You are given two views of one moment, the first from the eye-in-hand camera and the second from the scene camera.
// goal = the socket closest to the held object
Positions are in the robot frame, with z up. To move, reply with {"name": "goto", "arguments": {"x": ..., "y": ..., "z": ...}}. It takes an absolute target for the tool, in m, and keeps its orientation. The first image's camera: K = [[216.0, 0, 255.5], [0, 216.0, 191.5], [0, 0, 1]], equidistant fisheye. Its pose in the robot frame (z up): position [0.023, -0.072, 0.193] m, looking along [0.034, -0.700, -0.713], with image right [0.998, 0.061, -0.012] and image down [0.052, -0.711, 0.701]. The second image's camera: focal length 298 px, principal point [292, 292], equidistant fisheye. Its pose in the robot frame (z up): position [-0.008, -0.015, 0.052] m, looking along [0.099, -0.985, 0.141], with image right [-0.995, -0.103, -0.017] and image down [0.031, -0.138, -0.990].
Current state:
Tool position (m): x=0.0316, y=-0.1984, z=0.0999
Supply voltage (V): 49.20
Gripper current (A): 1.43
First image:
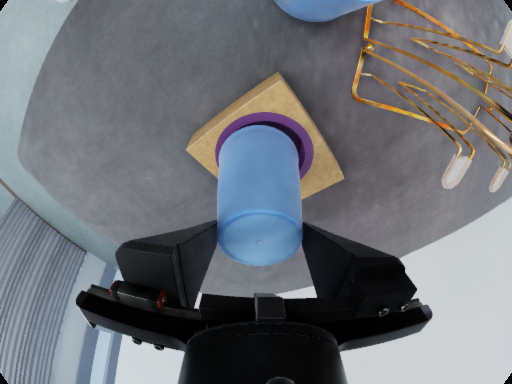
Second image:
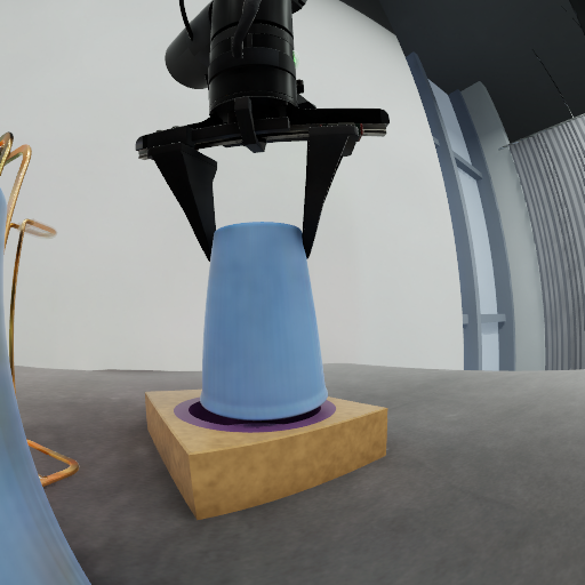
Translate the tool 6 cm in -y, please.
{"name": "goto", "arguments": {"x": 0.0316, "y": -0.2584, "z": 0.0999}}

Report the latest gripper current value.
1.43 A
